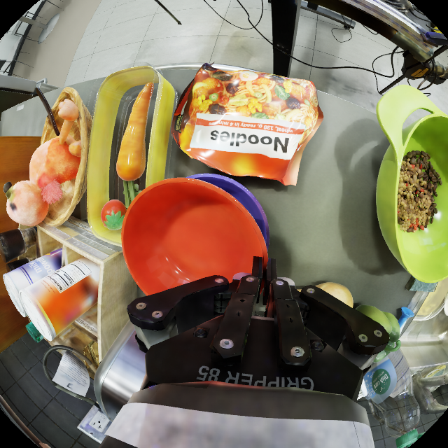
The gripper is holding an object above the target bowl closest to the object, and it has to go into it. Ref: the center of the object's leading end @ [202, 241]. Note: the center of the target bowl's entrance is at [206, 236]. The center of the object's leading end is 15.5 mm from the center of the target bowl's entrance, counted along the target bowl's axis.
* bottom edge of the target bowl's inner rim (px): [208, 287]
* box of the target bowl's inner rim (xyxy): [155, 177, 266, 287]
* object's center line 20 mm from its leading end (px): [195, 249]
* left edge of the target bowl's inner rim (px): [155, 232]
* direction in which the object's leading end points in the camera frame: [0.24, -0.29, 0.93]
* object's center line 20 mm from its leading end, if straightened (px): [195, 248]
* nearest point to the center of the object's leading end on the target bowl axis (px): [202, 241]
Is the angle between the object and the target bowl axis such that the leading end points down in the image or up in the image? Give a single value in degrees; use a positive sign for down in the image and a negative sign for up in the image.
-2.5
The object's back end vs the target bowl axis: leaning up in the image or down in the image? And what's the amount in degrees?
2.5° down
